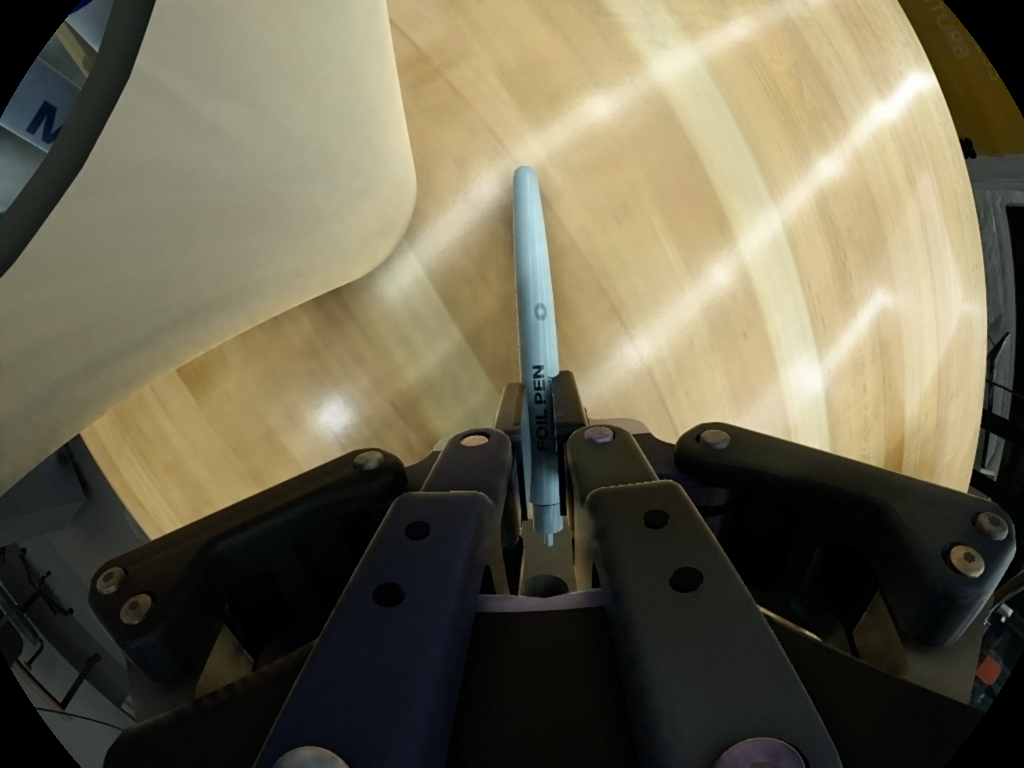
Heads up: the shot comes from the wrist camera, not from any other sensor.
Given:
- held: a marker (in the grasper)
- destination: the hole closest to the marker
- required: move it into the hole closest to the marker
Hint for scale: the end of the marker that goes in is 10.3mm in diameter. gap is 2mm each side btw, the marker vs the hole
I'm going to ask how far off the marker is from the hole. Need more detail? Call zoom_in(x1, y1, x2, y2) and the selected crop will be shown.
zoom_in(400, 400, 650, 650)
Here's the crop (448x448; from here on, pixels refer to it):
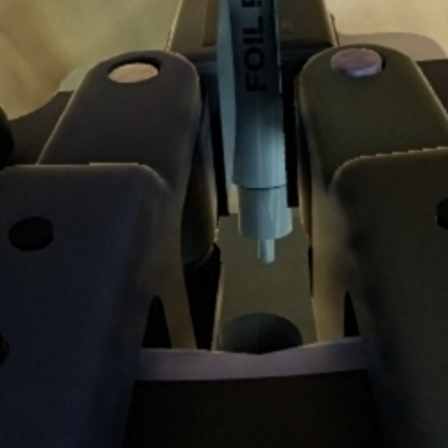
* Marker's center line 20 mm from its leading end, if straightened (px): (274, 159)
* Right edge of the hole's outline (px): (303, 342)
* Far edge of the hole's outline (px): (263, 312)
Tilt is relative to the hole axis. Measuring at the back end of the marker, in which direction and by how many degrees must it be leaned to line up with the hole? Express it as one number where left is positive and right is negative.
-6°
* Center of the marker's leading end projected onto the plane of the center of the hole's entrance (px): (261, 332)
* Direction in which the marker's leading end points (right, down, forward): [0.06, 1.00, 0.01]
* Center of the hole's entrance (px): (260, 340)
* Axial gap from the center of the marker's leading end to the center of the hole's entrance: 16.1 mm
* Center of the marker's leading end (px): (266, 263)
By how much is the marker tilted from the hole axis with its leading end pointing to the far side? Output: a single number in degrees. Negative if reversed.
-15
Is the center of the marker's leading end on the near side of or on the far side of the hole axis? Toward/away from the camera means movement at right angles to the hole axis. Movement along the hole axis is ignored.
Far side
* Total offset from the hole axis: 2.0 mm
